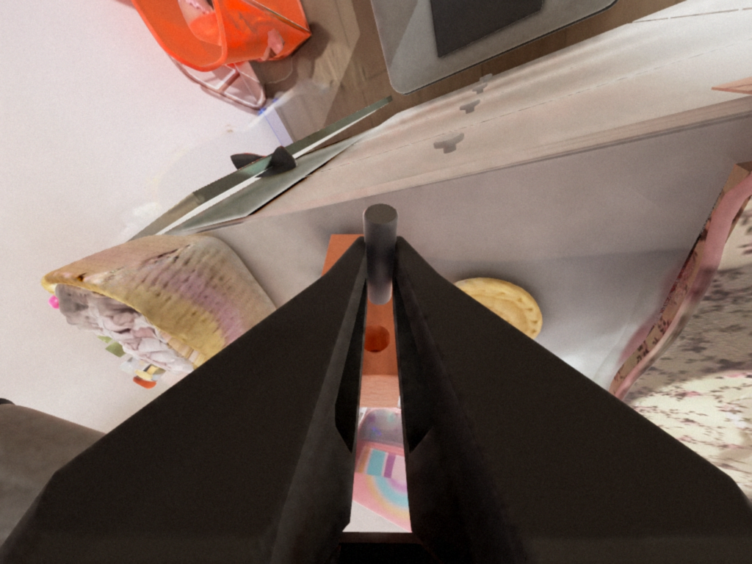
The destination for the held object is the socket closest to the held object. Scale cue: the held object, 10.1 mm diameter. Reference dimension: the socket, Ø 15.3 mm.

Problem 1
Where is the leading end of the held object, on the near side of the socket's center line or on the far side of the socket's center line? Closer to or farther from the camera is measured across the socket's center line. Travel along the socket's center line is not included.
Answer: Far side
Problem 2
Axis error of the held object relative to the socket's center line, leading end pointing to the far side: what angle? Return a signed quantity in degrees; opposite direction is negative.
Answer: 8.1
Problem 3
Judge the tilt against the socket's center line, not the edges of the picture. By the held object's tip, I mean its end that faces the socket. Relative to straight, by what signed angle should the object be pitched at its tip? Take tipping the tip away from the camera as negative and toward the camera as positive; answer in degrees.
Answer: +8.1°
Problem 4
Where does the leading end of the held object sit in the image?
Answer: (379,296)
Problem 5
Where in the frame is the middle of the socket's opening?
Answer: (374,337)
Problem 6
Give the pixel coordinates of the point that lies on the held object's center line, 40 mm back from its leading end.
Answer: (380,225)
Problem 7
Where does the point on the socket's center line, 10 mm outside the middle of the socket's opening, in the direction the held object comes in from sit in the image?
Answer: (374,326)
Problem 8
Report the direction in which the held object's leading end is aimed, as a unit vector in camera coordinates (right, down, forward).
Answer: [0.00, 0.58, 0.81]
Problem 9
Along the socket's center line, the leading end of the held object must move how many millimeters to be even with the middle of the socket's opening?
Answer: 24 mm
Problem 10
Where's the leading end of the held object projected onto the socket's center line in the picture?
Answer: (374,308)
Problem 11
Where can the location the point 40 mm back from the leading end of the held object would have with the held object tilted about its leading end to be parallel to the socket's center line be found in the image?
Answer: (379,214)
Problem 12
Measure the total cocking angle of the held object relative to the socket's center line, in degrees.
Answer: 8.1 degrees
